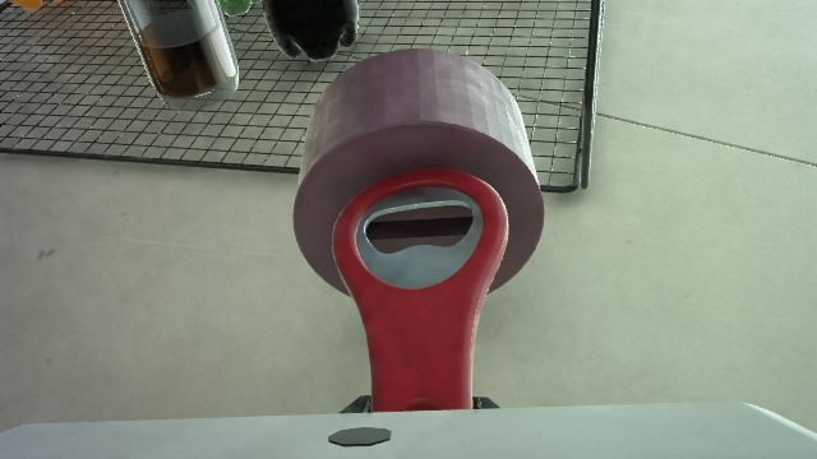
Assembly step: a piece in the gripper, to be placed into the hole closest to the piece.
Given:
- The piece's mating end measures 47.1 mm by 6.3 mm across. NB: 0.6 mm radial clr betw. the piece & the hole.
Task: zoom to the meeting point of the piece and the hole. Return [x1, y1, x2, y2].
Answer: [160, 0, 610, 450]
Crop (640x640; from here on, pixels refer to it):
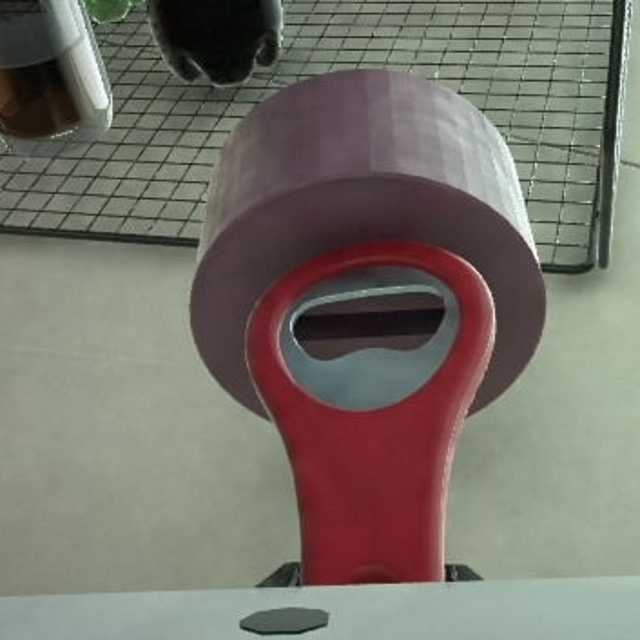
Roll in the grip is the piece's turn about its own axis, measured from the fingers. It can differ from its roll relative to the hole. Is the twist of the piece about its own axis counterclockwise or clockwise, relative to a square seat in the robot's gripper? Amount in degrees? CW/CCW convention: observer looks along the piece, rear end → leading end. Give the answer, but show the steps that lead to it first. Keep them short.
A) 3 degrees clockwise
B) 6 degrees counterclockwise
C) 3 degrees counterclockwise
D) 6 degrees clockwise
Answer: Across its leading end, its midline runs from (328,253) to (407,242)
Square in the fingers, that would run from (327,250) to (407,246)
So it's rolled about 6° counterclockwise
=> B
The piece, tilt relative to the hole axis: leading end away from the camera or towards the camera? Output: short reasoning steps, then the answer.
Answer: Leading end at (367,248)
50 mm back along its center line: (370,432)
If it were straight, that would be at (375,427)
The difference has a component of 5.4 px away from the camera
At about 4.08 px/mm, that's 5.4 / 4.08 = 1.3 mm
Its rear end leans asin(1.3 / 50) = 1° that way, so its leading end points towards the camera
=> towards
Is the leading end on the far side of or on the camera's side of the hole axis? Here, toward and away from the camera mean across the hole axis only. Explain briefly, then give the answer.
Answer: Leading end at (367,248), hole at (368,324)
Gap along the axis ≈ 0.8 mm
Pushed straight in, it lands at (367,245)
Its miss has a component of 79.0 px towards the camera
Scale that way ≈ 3.66 px/mm
Offset = 79.0 / 3.66 = 21.6 mm
=> camera's side
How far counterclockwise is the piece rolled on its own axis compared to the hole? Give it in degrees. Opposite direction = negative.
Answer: 6
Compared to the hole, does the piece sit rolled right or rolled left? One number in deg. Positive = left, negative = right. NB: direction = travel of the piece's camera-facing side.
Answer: 6
